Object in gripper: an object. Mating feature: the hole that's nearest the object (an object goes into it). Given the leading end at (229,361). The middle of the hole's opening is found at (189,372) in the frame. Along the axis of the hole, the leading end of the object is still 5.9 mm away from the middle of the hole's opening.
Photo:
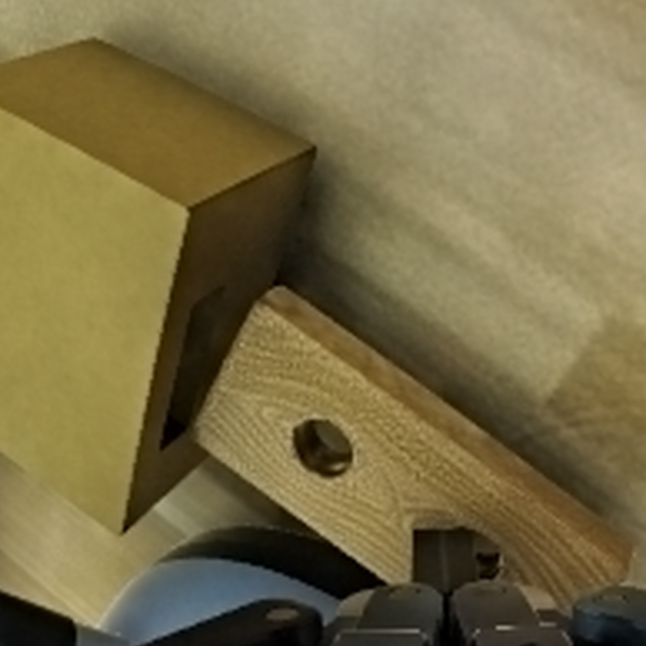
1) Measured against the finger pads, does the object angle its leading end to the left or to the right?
Left

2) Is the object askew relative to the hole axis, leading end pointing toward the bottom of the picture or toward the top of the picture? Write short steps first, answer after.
Leading end at (229,361)
50 mm back along its center line: (425,504)
If it were straight, that would be at (434,490)
The difference has a component of 16.5 px toward the bottom of the picture
At about 4.97 px/mm, that's 16.5 / 4.97 = 3.3 mm
Its rear end leans asin(3.3 / 50) = 4° that way, so its leading end points toward the top of the picture
So: Up

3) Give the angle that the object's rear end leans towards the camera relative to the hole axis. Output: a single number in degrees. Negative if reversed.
-7

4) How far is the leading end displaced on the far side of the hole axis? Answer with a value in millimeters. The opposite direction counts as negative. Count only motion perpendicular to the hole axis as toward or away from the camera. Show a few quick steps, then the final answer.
Leading end at (229,361), hole at (189,372)
Gap along the axis ≈ 5.9 mm
Pushed straight in, it lands at (207,347)
Its miss has a component of 1.8 px further from the camera
Scale that way ≈ 1.69 px/mm
Offset = 1.8 / 1.69 = 1.1 mm
So: 1.1

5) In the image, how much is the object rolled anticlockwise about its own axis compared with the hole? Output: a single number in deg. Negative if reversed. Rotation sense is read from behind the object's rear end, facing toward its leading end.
-3
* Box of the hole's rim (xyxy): [158, 282, 226, 453]
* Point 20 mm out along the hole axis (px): (267,421)
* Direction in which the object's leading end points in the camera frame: [-0.81, -0.59, -0.05]
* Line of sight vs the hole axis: 69°
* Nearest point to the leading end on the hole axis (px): (212,386)
